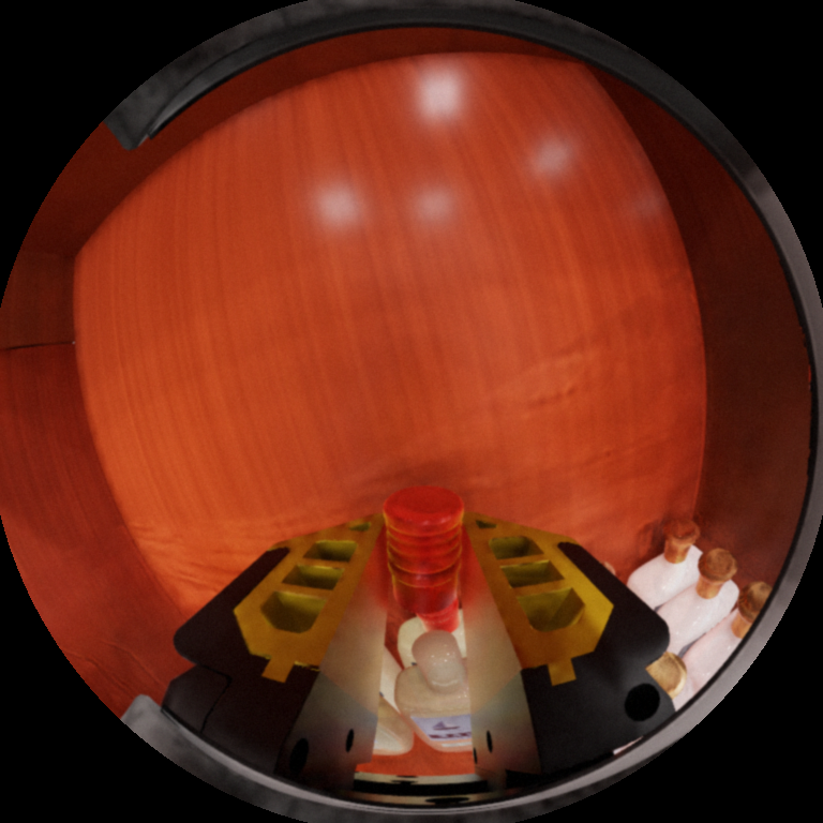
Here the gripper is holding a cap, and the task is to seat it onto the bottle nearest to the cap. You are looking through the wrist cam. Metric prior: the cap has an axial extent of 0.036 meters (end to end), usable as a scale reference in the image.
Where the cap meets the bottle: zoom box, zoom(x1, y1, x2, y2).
zoom(290, 450, 550, 710)
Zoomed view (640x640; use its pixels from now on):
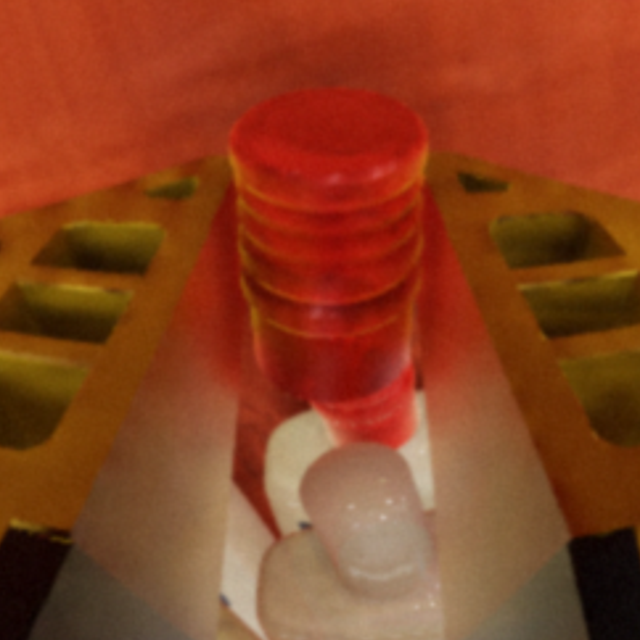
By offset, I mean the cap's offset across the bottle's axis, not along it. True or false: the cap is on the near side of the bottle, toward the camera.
False
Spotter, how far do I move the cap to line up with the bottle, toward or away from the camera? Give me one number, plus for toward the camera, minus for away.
+2 mm
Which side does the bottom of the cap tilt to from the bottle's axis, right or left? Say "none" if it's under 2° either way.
Left
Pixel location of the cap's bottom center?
(332, 351)
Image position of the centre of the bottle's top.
(355, 484)
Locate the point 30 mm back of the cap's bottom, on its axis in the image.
(329, 173)
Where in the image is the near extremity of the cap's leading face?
(353, 404)
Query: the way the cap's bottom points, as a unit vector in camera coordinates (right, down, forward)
[0.04, 0.98, 0.18]
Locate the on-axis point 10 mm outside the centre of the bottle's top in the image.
(342, 453)
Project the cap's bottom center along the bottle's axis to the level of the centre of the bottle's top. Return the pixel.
(375, 469)
